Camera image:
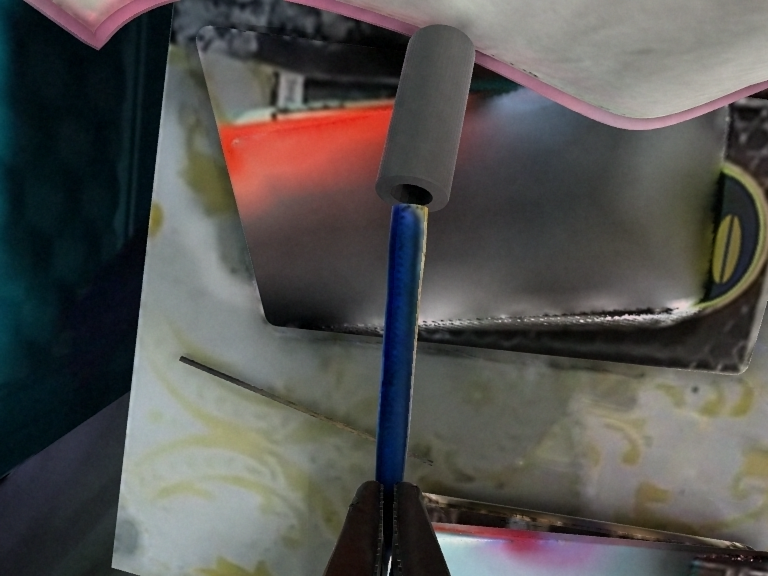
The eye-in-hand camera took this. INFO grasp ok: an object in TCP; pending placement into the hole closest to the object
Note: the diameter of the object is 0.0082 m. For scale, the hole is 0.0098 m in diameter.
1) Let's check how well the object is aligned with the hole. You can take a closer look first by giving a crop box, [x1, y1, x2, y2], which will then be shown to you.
[290, 130, 510, 350]
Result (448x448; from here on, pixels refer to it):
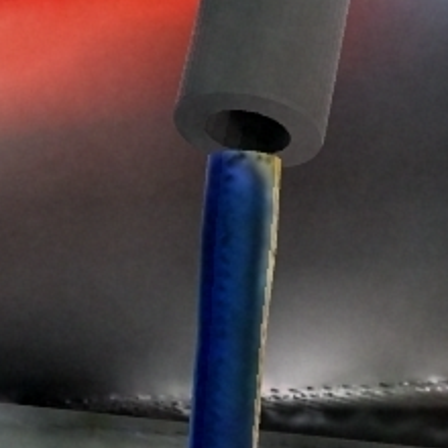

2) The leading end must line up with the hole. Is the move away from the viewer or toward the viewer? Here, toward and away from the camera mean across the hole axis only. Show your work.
Leading end at (244, 158), hole at (247, 133)
Gap along the axis ≈ 4.1 mm
Pushed straight in, it lands at (251, 125)
Its miss has a component of 8.6 px toward the viewer
Scale that way ≈ 4.29 px/mm
Offset = 8.6 / 4.29 = 2.0 mm
So: away

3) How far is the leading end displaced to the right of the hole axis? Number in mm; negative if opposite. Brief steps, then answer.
Leading end at (244, 158), hole at (247, 133)
Gap along the axis ≈ 4.1 mm
Pushed straight in, it lands at (251, 125)
Its miss has a component of 2.5 px to the right
Scale that way ≈ 9.03 px/mm
Offset = 2.5 / 9.03 = 0.3 mm
So: 0.3

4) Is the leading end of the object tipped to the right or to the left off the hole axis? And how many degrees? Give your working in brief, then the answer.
Leading end at (244, 158)
20 mm back along its center line: (230, 342)
If it were straight, that would be at (208, 333)
The difference has a component of 24.2 px to the right
At about 9.51 px/mm, that's 24.2 / 9.51 = 2.5 mm
Its back end leans asin(2.5 / 20) = 7° that way, so its leading end points to the left
So: left, 7 degrees

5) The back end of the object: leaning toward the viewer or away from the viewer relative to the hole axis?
away

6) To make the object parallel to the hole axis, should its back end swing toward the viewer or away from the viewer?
toward

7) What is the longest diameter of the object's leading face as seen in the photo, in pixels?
73 px

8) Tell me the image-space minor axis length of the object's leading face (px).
16 px

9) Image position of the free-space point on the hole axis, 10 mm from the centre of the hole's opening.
(230, 214)

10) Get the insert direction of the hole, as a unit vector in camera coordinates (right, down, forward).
[0.20, -0.94, 0.26]

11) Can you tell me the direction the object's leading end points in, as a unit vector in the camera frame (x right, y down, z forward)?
[0.08, -1.00, 0.04]

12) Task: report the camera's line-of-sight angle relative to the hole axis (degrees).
63 degrees

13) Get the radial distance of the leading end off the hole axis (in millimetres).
2.0 mm
